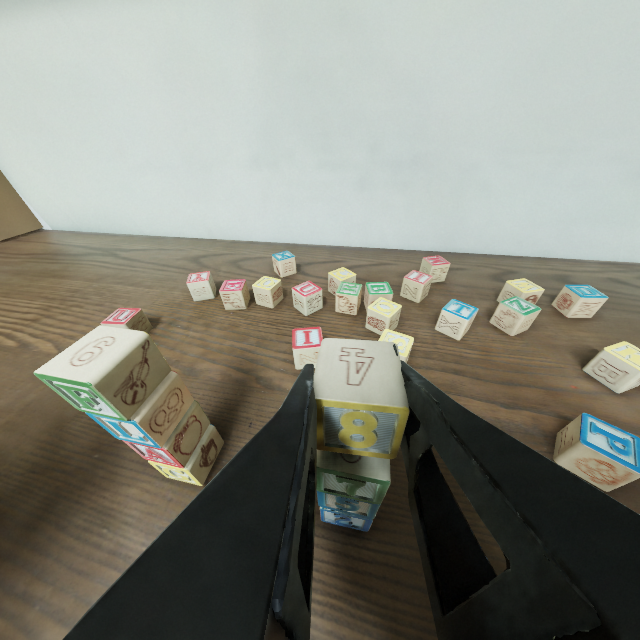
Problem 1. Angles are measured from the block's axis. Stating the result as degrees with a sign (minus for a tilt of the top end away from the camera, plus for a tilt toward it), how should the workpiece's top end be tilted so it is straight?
+4.7°
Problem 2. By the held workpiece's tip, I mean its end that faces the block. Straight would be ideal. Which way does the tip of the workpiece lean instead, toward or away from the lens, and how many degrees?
Toward the lens, 4.7°
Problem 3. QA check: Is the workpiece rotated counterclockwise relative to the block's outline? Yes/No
Yes
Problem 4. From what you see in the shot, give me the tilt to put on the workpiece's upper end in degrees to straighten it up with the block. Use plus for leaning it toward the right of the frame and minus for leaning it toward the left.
1.8°
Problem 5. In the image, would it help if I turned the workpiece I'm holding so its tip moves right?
No
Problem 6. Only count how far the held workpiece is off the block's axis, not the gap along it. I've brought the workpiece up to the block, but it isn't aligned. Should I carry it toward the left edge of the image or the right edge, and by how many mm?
The right edge, 0.8 mm
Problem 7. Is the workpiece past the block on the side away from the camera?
Yes
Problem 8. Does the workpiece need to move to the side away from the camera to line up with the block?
No
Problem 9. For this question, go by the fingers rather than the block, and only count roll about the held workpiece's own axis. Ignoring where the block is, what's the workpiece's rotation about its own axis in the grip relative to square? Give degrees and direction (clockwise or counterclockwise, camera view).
8.1° clockwise
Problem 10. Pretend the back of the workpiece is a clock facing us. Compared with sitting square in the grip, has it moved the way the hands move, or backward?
It has moved the way the hands move, 8.1°.
